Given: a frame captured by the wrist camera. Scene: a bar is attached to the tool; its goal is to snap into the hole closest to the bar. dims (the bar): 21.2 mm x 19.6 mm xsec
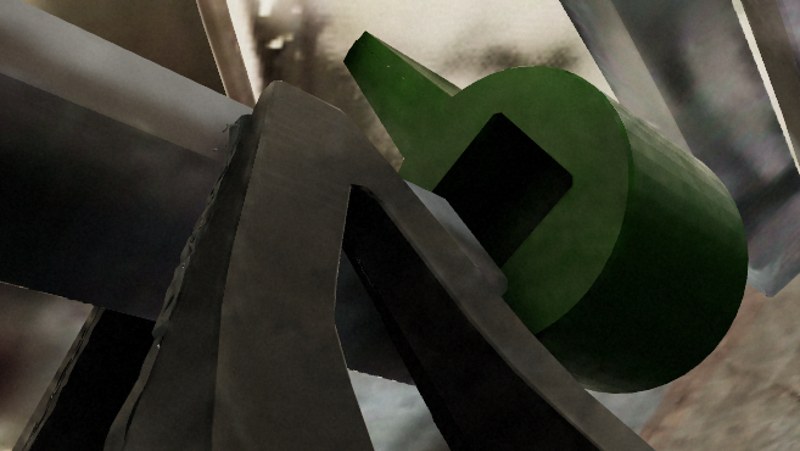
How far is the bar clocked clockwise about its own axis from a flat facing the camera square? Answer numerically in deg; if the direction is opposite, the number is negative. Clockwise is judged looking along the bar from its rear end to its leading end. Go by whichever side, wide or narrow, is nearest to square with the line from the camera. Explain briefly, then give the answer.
Across its leading end, its midline runs from (386, 337) to (474, 235)
Square to the camera, that would run from (407, 359) to (449, 219)
So it's rolled about 31° clockwise
So: 31
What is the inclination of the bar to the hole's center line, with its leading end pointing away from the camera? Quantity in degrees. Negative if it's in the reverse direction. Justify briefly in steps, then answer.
If it were straight, the bar would be seen about 45° from end-on
It's seen about 44° from end-on
Its rear end leans 45 - 44 = 1° toward the camera, so its leading end points away from the camera
So: 1
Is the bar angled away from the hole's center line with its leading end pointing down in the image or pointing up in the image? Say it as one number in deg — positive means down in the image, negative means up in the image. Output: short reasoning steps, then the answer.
Leading end at (429, 287)
50 mm back along its center line: (125, 178)
If it were straight, that would be at (124, 172)
The difference has a component of 4.1 px down in the image
At about 9.02 px/mm, that's 4.1 / 9.02 = 0.5 mm
Its rear end leans asin(0.5 / 50) = 1° that way, so its leading end points up in the image
So: -1
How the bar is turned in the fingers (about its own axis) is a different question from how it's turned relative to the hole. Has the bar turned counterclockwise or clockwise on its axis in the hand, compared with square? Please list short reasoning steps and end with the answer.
Across its leading end, its midline runs from (386, 337) to (474, 235)
Square in the fingers, that would run from (380, 321) to (482, 250)
So it's rolled about 15° counterclockwise
So: Counterclockwise
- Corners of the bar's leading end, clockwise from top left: (442, 194), (512, 284), (414, 391), (362, 290)
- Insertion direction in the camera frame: [0.79, 0.40, 0.47]
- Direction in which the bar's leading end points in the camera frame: [0.78, 0.38, 0.49]
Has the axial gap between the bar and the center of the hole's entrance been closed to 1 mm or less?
No
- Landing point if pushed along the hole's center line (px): (447, 295)
